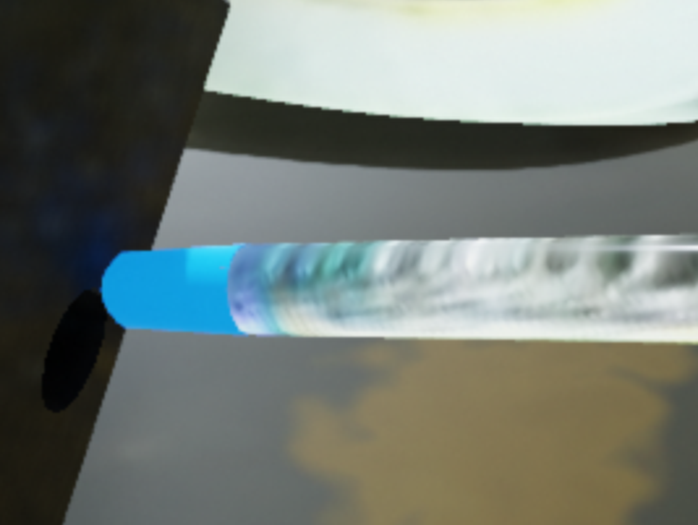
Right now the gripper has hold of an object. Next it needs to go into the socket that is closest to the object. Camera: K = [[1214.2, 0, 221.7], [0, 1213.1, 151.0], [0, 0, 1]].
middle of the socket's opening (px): (75, 350)
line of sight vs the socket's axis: 68°
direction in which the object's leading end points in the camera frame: [-0.87, 0.06, 0.50]
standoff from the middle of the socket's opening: 2 mm
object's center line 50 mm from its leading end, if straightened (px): (629, 469)
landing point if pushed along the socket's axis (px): (96, 282)
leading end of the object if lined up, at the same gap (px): (94, 357)
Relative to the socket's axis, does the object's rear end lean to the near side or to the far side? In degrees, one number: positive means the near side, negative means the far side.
16
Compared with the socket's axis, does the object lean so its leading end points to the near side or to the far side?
far side
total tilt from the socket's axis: 22°
